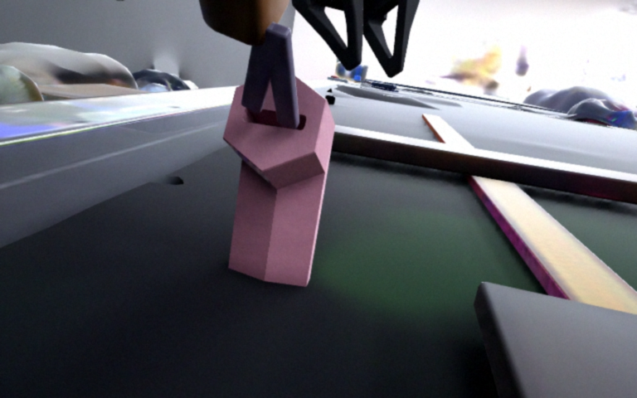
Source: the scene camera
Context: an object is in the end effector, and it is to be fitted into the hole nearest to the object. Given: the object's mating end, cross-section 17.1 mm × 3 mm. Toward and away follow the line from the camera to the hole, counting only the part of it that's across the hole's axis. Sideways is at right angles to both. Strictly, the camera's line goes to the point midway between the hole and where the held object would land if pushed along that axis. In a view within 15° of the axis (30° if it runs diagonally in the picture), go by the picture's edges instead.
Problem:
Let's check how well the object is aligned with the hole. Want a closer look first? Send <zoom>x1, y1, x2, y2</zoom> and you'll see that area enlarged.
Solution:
<zoom>140, 0, 390, 250</zoom>
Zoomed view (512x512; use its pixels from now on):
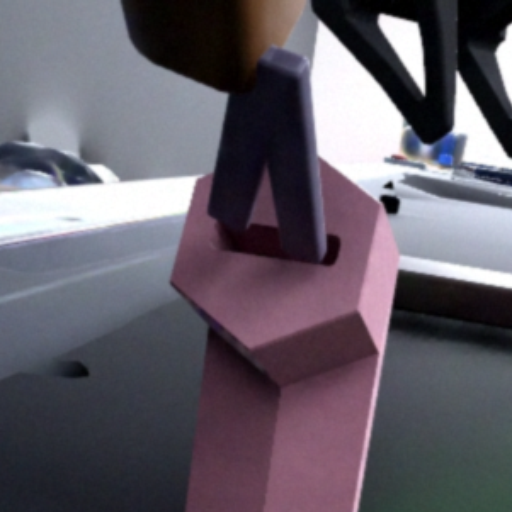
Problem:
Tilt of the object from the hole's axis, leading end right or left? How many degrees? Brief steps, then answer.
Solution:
Leading end at (267, 235)
30 mm back along its center line: (258, 113)
If it were straight, that would be at (204, 131)
The difference has a component of 56.0 px right
At about 9.01 px/mm, that's 56.0 / 9.01 = 6.2 mm
Its tail end leans asin(6.2 / 30) = 12° that way, so its leading end points left
Answer: left, 12°
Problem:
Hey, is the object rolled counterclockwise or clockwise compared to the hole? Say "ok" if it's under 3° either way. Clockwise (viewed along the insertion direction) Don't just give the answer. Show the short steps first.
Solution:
Across its leading end, its midline runs from (211, 212) to (324, 259)
Matched to the hole, that would run from (207, 222) to (328, 249)
So it's rolled about 11° clockwise
Answer: clockwise
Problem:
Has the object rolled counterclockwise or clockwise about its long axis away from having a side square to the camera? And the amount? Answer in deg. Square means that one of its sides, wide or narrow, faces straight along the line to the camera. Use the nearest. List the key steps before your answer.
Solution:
Across its leading end, its midline runs from (211, 212) to (324, 259)
Square to the camera, that would run from (205, 239) to (329, 232)
So it's rolled about 29° clockwise
Answer: clockwise, 29°
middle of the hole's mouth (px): (274, 242)
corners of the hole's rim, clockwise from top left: (215, 218), (342, 236), (335, 267), (207, 248)
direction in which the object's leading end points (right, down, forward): [-0.05, 0.31, 0.95]
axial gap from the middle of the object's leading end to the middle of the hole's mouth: 3.3 mm
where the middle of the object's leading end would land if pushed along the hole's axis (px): (273, 244)
